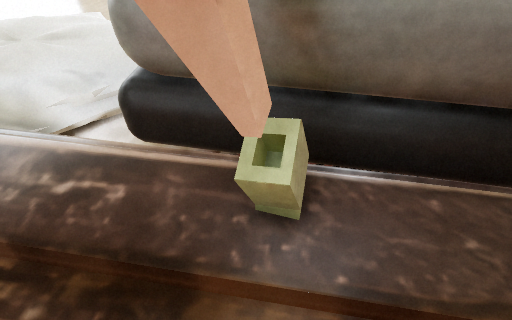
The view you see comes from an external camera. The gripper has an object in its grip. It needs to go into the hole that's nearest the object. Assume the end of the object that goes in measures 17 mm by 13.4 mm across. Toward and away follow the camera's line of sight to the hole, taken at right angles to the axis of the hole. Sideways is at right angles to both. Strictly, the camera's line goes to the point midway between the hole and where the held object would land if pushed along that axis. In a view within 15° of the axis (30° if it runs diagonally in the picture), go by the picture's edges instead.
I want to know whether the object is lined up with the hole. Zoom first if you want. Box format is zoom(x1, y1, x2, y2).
zoom(140, 0, 370, 230)
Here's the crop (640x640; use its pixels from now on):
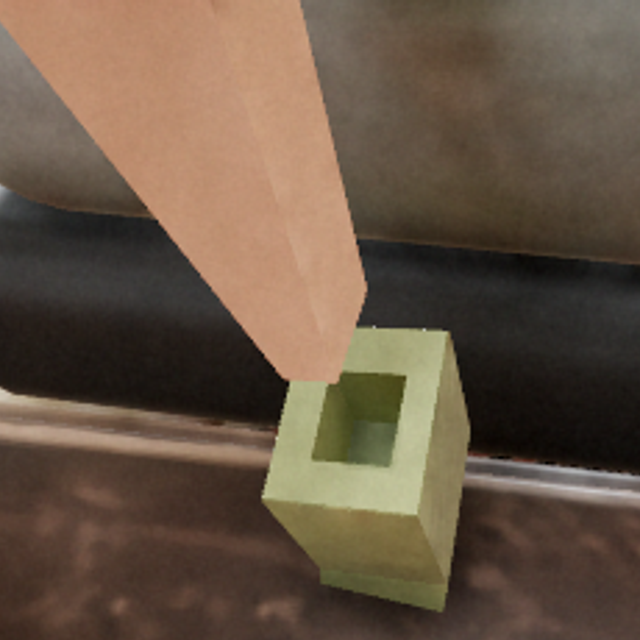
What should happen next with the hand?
Tilt the object's tail end 6.9° closer to the camera, pivoting on its leading end. Twist it 3.2° counterclockwise, as seen from its tail end. Move the object 0.8 mm left. Then guide it straight in.
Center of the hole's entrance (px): [359, 417]
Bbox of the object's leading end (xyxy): [283, 288, 368, 383]
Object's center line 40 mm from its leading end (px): [216, 111]
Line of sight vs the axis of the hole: 29.3°
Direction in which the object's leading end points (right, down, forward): [0.30, 0.50, 0.81]
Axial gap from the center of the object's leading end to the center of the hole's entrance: 27.2 mm
